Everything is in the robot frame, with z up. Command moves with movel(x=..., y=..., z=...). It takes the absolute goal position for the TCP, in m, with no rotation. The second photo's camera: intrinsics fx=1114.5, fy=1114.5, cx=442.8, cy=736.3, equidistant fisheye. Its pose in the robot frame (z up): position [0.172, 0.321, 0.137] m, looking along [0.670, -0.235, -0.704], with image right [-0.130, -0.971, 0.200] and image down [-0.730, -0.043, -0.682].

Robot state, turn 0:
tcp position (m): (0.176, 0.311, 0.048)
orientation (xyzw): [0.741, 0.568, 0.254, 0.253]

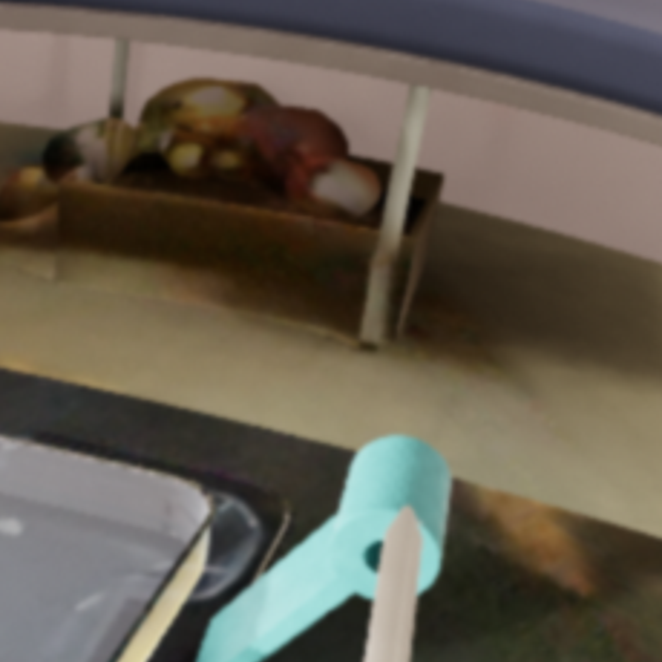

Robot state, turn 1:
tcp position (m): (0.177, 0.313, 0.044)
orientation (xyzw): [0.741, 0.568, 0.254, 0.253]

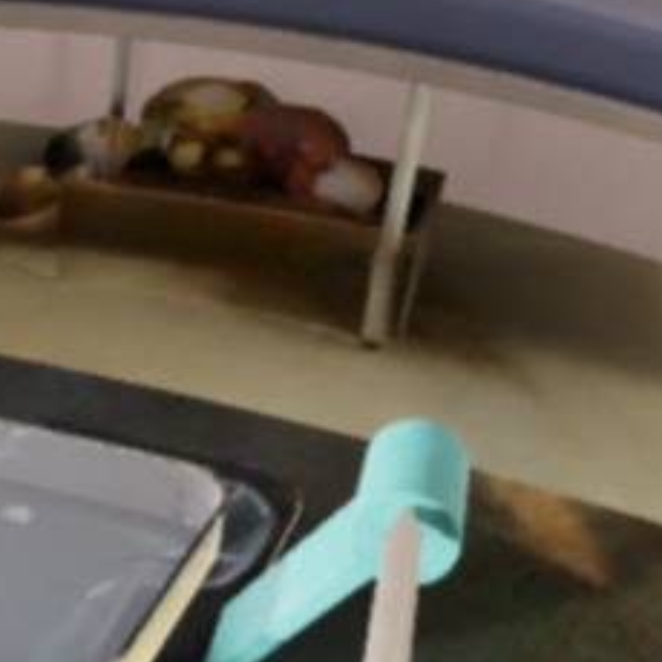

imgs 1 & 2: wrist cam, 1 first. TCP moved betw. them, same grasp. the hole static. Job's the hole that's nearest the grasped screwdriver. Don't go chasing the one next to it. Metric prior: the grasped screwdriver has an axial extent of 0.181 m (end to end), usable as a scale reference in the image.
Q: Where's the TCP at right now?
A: (0.177, 0.313, 0.044)
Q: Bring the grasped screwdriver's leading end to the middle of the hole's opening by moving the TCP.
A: movel(x=0.178, y=0.312, z=0.038)
